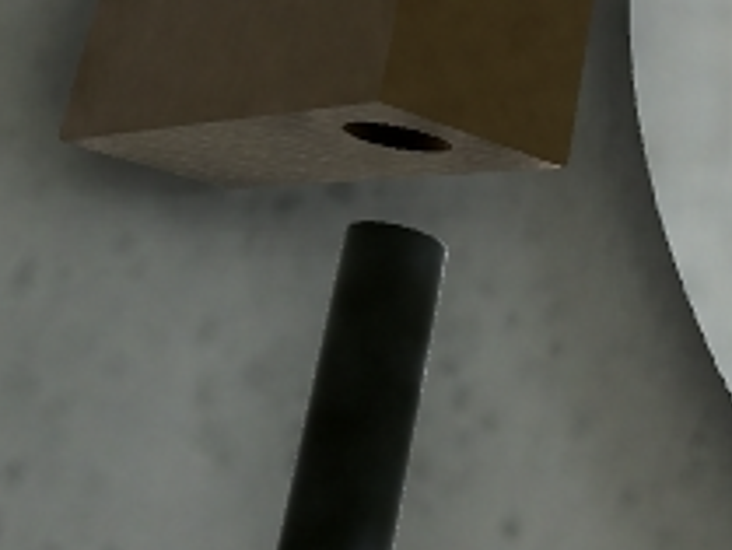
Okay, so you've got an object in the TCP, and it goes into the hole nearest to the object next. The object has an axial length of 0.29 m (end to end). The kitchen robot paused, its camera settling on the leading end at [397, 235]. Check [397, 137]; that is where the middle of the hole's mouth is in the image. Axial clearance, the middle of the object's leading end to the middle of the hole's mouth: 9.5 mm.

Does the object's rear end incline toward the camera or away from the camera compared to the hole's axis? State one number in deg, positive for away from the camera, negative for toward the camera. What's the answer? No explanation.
-7

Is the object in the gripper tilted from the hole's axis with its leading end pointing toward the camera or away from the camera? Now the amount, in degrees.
Away, 7 degrees

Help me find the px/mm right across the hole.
10.2

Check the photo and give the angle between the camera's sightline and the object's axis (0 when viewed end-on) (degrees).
75 degrees

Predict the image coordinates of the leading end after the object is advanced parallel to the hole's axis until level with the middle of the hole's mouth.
[416, 138]
